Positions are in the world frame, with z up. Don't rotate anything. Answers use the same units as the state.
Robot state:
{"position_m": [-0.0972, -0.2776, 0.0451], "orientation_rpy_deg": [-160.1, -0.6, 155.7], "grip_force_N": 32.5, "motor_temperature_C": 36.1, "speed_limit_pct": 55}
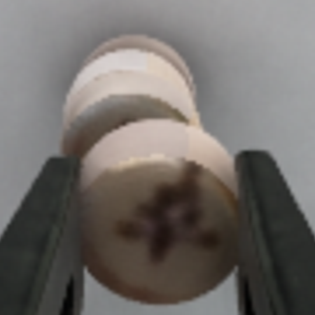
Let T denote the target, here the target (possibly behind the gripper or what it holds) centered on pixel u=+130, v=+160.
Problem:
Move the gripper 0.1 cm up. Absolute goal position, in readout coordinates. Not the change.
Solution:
[-0.0972, -0.2776, 0.0461]
